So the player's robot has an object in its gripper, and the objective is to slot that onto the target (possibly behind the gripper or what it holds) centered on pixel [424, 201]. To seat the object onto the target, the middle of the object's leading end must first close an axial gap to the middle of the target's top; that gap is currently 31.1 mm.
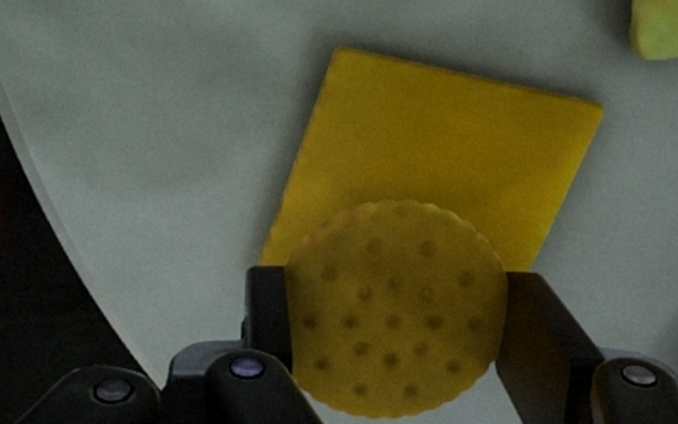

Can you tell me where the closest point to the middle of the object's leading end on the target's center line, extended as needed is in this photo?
(460, 287)

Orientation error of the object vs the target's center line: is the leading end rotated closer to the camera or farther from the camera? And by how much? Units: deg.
8° farther

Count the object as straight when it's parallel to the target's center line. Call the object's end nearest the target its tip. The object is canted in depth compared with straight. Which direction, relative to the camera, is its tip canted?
Away from the camera

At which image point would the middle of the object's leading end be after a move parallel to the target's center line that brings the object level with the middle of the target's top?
(363, 220)

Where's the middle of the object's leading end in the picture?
(388, 308)

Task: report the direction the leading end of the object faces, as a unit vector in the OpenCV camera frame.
[-0.04, -0.35, 0.94]

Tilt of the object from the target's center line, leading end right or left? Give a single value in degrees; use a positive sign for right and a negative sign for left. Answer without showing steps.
0
